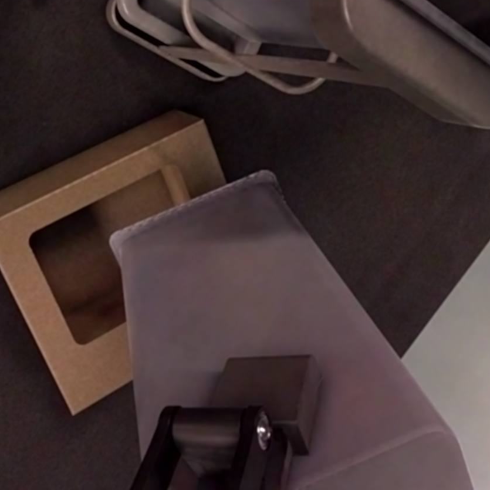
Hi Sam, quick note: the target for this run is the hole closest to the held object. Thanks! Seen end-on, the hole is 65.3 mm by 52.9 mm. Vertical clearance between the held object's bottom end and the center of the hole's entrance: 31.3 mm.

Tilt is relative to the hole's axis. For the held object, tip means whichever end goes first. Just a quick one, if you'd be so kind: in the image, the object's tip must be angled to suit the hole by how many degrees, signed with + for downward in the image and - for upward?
+6.0°
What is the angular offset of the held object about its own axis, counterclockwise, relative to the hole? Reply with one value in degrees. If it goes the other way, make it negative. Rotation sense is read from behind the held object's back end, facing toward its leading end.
1.9
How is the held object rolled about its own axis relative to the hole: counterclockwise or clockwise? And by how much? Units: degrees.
1.9° counterclockwise
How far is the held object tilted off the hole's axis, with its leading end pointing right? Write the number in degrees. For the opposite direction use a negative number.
14.4
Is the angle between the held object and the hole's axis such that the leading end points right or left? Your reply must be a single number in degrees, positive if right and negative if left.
14.4
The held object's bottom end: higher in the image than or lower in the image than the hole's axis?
higher
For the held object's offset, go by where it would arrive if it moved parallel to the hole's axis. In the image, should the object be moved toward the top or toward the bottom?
Bottom
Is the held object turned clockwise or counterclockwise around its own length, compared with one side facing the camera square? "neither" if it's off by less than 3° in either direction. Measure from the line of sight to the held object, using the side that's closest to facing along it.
neither
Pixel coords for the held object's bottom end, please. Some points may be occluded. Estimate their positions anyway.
(213, 259)
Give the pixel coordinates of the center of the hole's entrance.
(127, 254)
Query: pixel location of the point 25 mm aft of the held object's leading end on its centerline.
(227, 295)
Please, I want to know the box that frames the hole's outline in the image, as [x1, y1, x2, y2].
[24, 160, 217, 349]
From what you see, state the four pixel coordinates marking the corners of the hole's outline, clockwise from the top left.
(24, 236), (176, 160), (217, 269), (78, 349)
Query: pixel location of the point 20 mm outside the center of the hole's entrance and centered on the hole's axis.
(143, 272)
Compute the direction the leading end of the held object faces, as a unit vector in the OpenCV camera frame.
[-0.13, -0.25, 0.96]
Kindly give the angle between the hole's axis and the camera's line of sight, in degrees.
27.2
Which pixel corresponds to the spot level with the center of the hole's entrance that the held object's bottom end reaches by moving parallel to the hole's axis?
(181, 232)
